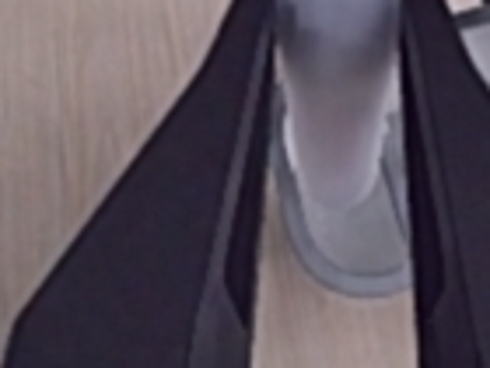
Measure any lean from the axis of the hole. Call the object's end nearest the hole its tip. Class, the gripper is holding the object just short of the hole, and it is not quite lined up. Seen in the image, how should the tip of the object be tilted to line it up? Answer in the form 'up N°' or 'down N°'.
up 5°

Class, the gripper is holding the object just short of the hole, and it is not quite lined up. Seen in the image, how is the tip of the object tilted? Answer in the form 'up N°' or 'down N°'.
down 5°

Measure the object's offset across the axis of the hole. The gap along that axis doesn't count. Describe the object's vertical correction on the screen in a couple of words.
Move it up

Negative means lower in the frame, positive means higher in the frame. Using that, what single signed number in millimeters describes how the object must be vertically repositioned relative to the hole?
+1.8 mm
